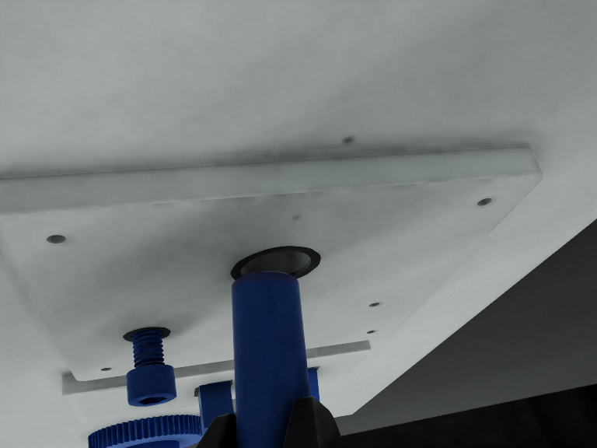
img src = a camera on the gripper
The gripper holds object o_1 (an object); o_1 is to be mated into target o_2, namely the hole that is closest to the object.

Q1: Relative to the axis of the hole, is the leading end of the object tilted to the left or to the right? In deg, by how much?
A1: 6 degrees right
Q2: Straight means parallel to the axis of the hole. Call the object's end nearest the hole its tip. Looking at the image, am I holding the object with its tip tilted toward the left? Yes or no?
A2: No
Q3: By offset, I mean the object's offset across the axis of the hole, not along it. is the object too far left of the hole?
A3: yes
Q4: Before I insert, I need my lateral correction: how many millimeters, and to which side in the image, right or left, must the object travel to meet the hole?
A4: 3.3 mm, right
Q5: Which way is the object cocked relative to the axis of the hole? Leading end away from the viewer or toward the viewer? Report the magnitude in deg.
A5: 4 degrees away
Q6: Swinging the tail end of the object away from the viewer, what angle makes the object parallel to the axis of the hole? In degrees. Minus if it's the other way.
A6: 4
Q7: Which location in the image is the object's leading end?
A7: (265,284)
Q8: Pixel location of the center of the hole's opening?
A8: (276,267)
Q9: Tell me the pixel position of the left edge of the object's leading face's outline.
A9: (231,287)
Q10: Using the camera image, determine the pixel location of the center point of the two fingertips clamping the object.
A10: (277,409)
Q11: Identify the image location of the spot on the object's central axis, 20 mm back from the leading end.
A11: (270,367)
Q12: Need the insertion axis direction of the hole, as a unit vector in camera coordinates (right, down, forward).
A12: [-0.19, -0.87, 0.45]
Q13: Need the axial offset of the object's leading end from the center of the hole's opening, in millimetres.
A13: 4.0
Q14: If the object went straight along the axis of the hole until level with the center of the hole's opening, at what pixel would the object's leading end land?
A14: (262,269)
